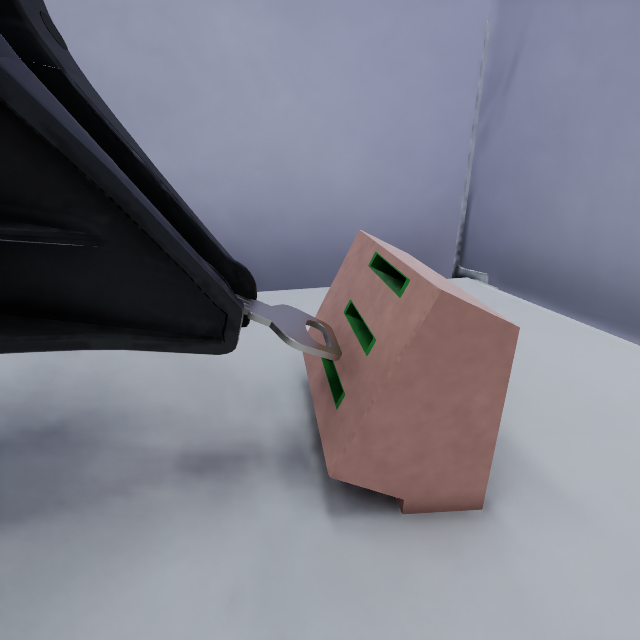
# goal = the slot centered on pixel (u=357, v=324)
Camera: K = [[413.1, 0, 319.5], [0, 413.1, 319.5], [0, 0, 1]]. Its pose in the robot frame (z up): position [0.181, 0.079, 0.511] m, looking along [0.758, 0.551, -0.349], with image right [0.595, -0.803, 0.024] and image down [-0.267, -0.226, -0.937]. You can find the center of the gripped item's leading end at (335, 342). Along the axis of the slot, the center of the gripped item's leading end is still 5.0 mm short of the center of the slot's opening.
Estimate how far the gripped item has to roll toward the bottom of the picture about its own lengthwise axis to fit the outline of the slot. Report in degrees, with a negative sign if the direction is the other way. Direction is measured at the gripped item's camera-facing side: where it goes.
-0.5
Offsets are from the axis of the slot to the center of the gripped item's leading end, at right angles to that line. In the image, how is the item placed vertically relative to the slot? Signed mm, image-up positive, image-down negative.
-7 mm
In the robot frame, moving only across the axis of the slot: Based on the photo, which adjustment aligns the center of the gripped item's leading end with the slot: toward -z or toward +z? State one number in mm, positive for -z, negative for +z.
-5
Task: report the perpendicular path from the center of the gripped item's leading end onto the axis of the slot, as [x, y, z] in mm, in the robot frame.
[5.2, 1.6, 5.4]
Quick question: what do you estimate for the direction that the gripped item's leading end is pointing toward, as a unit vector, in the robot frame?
[0.64, -0.64, -0.42]
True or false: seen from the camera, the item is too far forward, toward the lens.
True
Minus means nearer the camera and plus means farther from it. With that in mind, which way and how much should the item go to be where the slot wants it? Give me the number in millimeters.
+3 mm
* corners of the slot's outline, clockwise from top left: (351, 301), (373, 337), (365, 351), (345, 313)
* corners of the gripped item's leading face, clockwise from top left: (331, 325), (344, 357), (340, 363), (328, 330)
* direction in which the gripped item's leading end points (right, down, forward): [0.89, 0.37, 0.28]
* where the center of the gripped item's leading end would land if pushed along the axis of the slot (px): (351, 349)
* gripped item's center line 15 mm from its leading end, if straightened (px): (285, 322)
